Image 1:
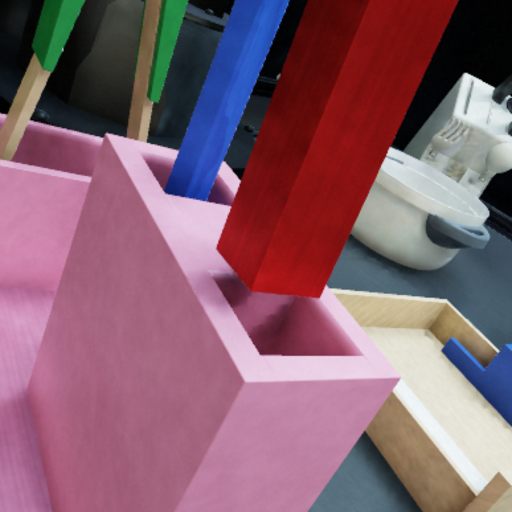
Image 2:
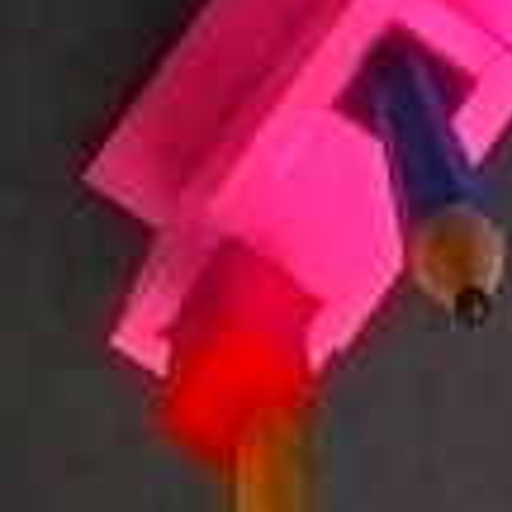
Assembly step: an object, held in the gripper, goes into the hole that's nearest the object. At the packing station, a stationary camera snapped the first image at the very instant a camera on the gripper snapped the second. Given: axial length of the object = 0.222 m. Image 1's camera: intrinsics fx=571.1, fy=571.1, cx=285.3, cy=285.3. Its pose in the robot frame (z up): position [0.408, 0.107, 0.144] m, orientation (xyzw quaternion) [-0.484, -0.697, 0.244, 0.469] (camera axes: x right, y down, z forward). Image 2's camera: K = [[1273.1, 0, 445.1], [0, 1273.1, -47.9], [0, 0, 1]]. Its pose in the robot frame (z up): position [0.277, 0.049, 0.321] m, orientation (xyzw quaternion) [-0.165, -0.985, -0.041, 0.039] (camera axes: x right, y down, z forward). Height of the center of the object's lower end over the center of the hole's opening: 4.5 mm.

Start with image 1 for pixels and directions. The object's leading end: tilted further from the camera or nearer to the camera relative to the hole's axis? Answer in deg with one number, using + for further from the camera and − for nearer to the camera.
-4
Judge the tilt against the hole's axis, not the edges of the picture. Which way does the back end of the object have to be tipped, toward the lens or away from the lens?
Toward the lens
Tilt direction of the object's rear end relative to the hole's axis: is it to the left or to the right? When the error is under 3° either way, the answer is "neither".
Left
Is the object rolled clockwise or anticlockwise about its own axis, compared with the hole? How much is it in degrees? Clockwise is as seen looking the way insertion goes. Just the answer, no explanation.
1° clockwise
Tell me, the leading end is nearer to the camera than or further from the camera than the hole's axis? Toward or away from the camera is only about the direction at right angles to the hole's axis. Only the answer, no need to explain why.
Further
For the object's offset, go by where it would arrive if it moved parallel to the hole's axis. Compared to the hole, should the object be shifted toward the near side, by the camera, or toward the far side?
Toward the near side, 1.3 mm.
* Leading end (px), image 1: (267, 274)
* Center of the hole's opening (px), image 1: (285, 312)
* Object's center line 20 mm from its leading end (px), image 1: (310, 170)
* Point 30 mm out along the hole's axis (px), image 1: (365, 165)
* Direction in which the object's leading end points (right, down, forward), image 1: [-0.37, 0.85, 0.37]
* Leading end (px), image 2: (239, 291)
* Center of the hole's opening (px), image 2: (241, 317)
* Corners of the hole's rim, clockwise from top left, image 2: (226, 234), (326, 300), (256, 399), (155, 333)
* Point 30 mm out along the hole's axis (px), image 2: (228, 384)
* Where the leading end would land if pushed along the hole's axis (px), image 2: (241, 282)
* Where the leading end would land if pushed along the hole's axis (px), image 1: (257, 293)
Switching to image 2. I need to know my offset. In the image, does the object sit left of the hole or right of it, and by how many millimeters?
Left of it, 1.3 mm
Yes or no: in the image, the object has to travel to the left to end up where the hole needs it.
No
